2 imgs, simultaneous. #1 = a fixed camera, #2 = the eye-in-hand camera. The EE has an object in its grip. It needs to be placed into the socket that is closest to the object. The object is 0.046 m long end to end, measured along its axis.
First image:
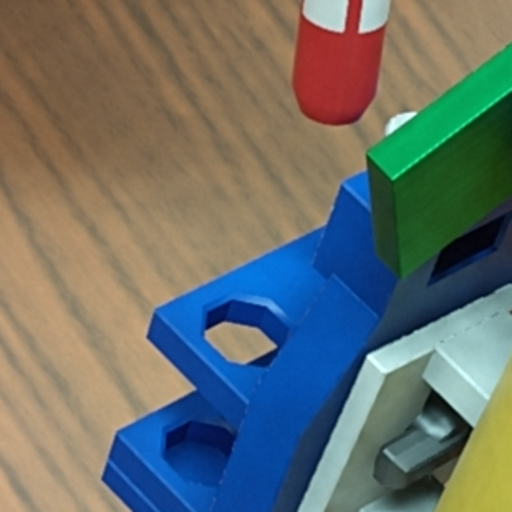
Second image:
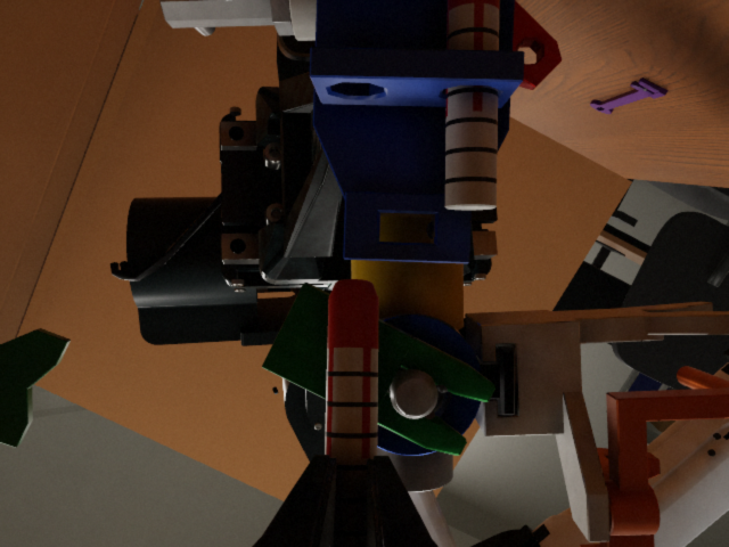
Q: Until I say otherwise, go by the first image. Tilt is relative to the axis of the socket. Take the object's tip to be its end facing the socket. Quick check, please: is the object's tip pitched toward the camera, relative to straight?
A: Yes

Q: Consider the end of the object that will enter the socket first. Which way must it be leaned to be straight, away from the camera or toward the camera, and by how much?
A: Away from the camera, 8°

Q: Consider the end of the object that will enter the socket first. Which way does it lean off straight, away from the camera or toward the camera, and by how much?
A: Toward the camera, 8°

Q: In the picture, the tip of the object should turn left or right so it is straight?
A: left

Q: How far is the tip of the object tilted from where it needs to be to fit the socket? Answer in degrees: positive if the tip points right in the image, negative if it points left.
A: +11°

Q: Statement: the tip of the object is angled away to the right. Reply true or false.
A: true
